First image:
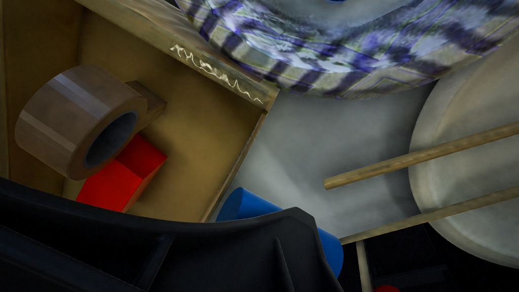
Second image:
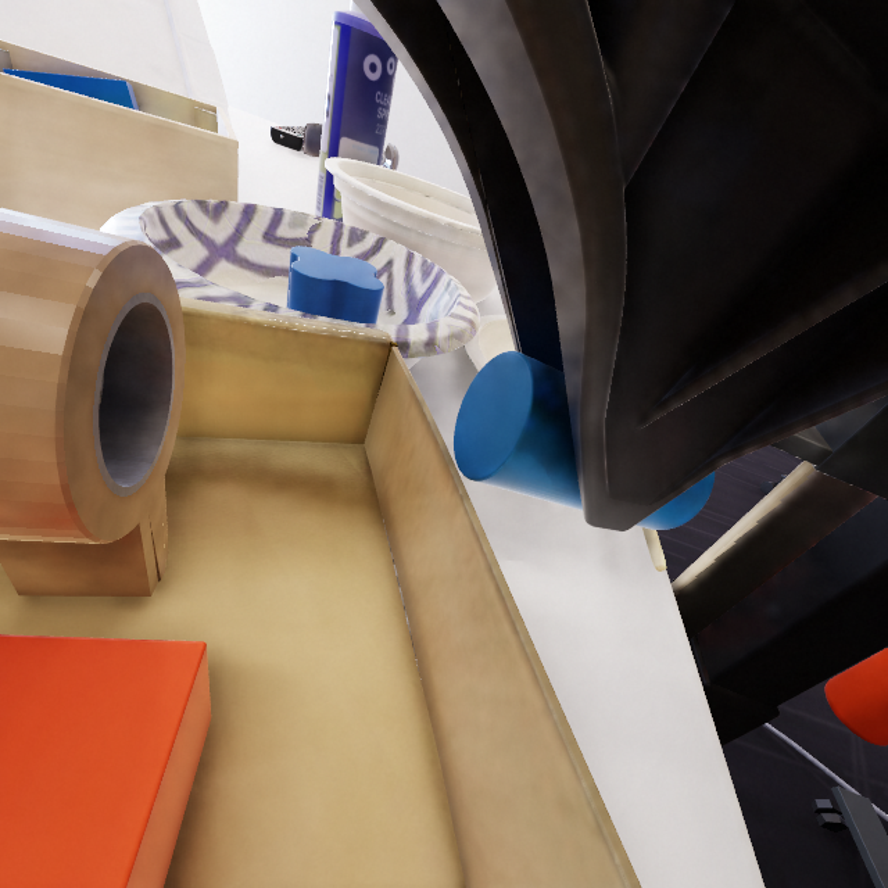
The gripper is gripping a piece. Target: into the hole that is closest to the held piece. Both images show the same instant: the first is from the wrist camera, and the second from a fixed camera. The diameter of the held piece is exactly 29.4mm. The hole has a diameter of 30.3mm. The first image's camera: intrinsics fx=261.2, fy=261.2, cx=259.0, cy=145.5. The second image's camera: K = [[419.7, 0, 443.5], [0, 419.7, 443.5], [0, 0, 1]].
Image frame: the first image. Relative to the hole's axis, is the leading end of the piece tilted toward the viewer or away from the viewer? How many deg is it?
Toward, 8 degrees

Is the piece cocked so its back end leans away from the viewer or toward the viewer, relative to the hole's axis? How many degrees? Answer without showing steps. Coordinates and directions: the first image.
Away, 8 degrees

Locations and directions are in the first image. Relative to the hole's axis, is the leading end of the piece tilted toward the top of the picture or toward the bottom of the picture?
Down

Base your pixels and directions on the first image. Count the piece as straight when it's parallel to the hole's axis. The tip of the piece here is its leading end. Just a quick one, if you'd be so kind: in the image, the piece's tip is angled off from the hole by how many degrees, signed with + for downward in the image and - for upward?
+8°

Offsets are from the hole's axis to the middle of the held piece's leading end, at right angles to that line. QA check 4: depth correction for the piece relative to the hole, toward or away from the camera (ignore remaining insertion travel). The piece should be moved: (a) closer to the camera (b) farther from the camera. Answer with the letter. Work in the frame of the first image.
b

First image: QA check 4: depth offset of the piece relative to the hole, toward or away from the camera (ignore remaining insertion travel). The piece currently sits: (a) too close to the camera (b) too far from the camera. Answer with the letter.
a

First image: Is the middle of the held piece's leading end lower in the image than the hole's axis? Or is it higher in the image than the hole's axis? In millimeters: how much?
Higher, 0.6 mm

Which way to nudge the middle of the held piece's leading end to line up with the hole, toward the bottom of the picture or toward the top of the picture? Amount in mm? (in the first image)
Down, 0.6 mm
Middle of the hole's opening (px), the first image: (112, 138)
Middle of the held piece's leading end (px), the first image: (226, 215)
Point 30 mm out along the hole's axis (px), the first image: (167, 176)
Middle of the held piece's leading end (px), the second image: (487, 414)
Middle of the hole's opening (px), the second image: (142, 395)
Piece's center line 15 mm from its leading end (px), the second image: (540, 433)
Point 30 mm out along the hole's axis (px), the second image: (327, 421)
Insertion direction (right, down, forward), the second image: [-0.94, -0.12, -0.32]
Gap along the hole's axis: 63.0 mm
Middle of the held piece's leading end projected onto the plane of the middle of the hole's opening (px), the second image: (150, 360)
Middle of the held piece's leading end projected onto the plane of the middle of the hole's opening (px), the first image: (109, 134)

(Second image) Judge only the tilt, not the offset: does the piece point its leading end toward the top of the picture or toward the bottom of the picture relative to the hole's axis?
Up
